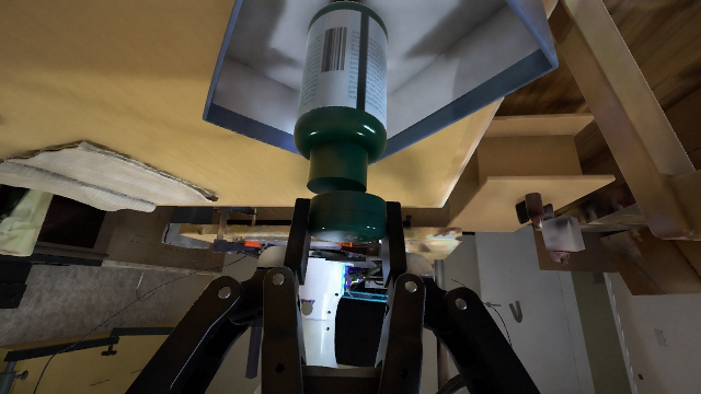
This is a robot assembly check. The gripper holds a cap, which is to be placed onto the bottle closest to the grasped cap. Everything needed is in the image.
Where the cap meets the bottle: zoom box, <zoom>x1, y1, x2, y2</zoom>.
<zoom>290, 140, 420, 270</zoom>
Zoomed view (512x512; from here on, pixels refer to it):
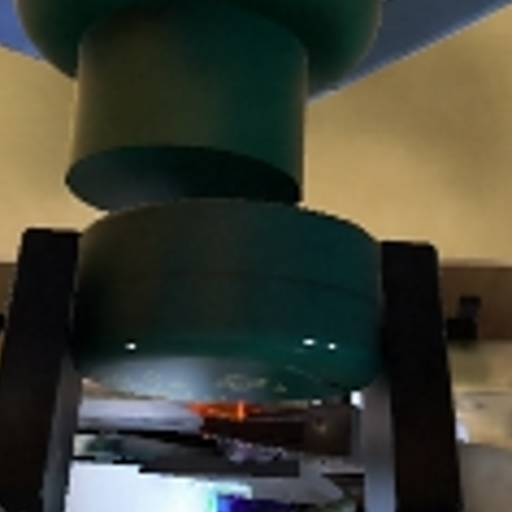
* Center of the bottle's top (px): [184, 191]
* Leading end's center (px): [230, 246]
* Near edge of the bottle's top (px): [184, 144]
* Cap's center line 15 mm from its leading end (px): [225, 358]
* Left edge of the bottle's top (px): [64, 183]
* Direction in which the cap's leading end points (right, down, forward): [0.03, -0.95, 0.31]
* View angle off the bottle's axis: 70 degrees
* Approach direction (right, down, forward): [0.05, -0.94, 0.32]
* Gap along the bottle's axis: 6.4 mm
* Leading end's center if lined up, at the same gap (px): [180, 237]
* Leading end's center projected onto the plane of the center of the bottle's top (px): [232, 201]
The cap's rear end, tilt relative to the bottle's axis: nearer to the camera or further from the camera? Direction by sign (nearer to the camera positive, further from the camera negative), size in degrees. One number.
-1
